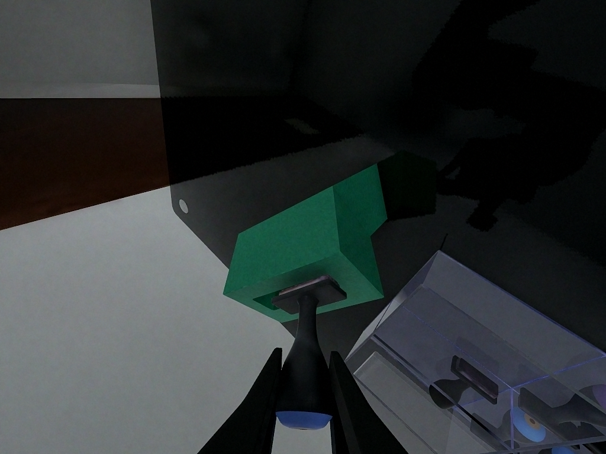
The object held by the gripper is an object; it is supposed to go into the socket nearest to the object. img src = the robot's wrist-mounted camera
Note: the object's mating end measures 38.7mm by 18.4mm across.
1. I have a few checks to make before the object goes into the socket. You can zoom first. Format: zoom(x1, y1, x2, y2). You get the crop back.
zoom(210, 114, 550, 454)
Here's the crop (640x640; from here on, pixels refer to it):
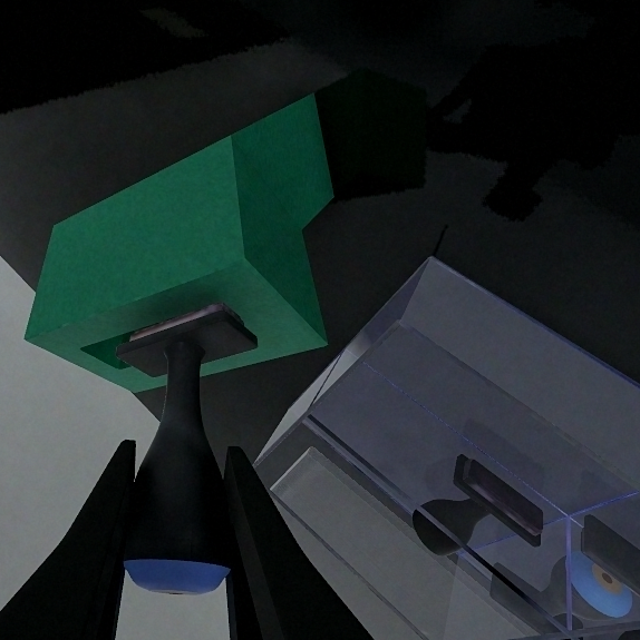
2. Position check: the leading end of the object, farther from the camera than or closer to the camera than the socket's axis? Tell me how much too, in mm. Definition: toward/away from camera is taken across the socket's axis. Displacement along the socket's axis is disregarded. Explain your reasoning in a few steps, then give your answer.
Leading end at [185, 325], socket at [144, 346]
Gap along the axis ≈ 5.6 mm
Pushed straight in, it lands at [185, 308]
Its miss has a component of 38.3 px closer to the camera
Scale that way ≈ 1.42 px/mm
Offset = 38.3 / 1.42 = 27.0 mm
=> 27.0 mm closer
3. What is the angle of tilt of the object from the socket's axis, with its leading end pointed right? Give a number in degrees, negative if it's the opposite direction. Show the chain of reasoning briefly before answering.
Leading end at [185, 325]
50 mm back along its center line: [177, 530]
If it were straight, that would be at [185, 532]
The difference has a component of 8.6 px left
At about 4.54 px/mm, that's 8.6 / 4.54 = 1.9 mm
Its rear end leans asin(1.9 / 50) = 2° that way, so its leading end points right
=> 2
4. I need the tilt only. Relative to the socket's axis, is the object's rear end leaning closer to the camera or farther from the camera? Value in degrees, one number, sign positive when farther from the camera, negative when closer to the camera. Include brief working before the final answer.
Leading end at [185, 325]
50 mm back along its center line: [177, 530]
If it were straight, that would be at [185, 532]
The difference has a component of 1.2 px closer to the camera
At about 0.59 px/mm, that's 1.2 / 0.59 = 2.0 mm
Its rear end leans asin(2.0 / 50) = 2° that way, so its leading end points farther from the camera
=> -2
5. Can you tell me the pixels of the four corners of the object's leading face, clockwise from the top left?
[129, 331], [221, 298], [245, 319], [155, 348]
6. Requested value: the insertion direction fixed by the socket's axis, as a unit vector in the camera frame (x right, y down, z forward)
[0.02, -0.74, 0.67]
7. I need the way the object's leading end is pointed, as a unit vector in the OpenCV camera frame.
[0.05, -0.71, 0.70]
